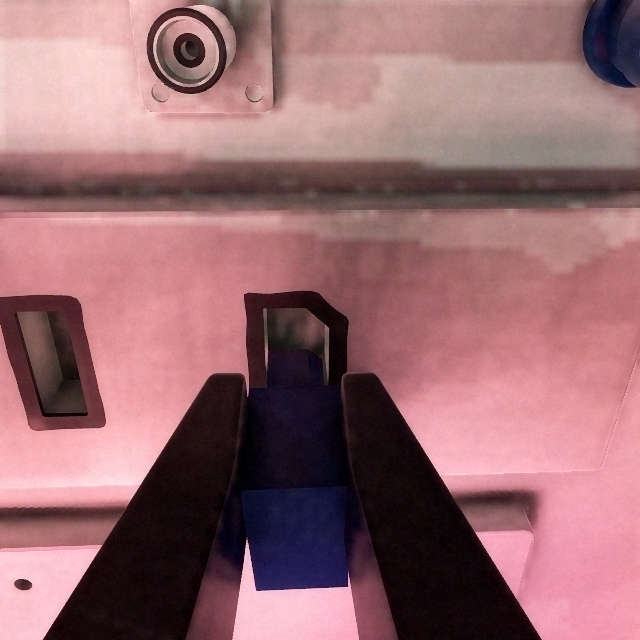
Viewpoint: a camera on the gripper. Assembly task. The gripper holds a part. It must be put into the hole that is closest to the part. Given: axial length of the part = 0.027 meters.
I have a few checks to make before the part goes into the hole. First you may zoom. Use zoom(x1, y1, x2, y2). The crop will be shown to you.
zoom(100, 270, 450, 620)
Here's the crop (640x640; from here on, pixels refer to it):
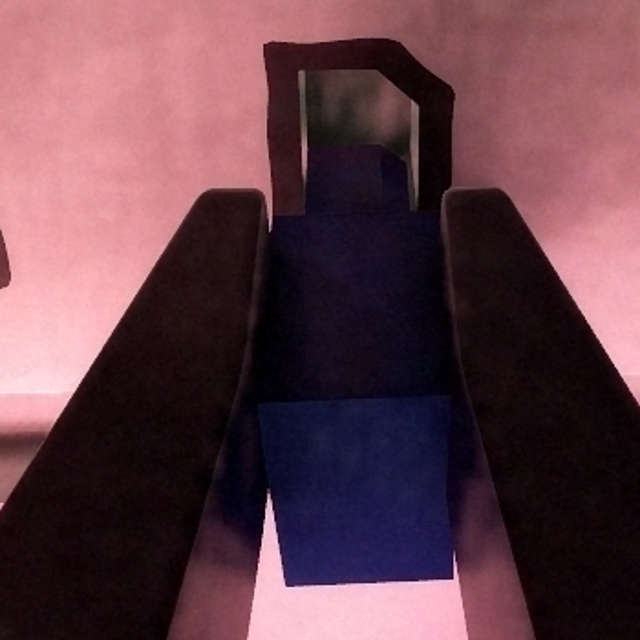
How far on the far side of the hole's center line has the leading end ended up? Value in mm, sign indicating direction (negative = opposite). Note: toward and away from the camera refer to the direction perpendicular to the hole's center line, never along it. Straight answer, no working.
4
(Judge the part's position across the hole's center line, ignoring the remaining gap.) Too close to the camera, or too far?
Too far.
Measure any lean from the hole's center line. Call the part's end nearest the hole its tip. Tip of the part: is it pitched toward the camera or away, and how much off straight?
Toward, 7°
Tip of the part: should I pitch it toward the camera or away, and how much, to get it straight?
Away, 7°
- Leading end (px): x=360, y=220
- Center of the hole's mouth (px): x=360, y=164
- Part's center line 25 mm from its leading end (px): x=362, y=479
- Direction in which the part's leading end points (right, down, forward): [-0.04, -0.60, 0.80]
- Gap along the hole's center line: 2 mm
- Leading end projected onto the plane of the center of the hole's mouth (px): x=360, y=206
